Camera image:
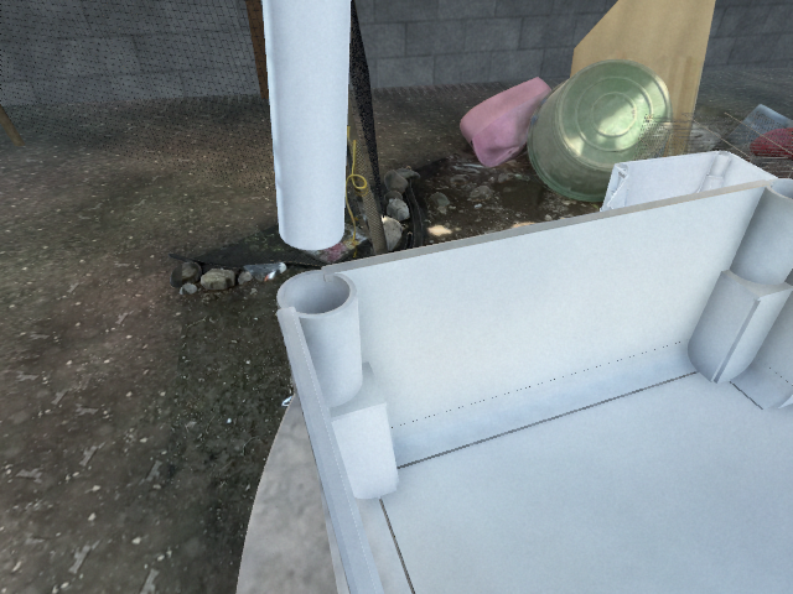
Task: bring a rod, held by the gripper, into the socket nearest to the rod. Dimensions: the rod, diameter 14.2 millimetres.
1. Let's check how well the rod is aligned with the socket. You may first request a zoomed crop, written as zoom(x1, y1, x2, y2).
zoom(80, 0, 470, 390)
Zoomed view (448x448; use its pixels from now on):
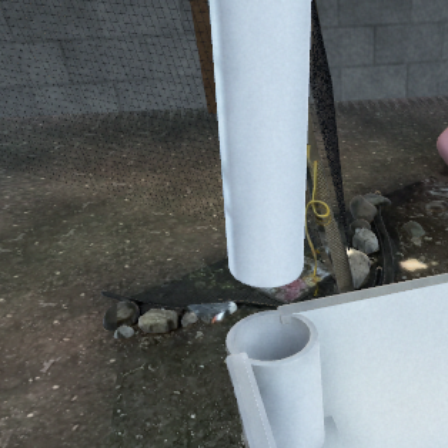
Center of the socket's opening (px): (272, 335)
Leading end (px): (266, 266)
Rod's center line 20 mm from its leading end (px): (264, 170)
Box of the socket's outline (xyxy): [234, 314, 309, 360]
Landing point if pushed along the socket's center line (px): (272, 316)
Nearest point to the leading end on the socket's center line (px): (265, 284)
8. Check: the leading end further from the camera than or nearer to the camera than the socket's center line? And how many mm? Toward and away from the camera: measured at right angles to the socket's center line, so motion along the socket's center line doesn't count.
7 mm further
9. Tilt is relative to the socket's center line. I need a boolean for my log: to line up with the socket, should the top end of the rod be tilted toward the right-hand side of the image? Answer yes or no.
no
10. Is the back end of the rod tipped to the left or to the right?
right
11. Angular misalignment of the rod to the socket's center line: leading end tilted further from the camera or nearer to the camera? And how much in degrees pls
4° further
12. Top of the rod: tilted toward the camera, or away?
Toward
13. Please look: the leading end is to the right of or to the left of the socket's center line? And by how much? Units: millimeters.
1 mm right
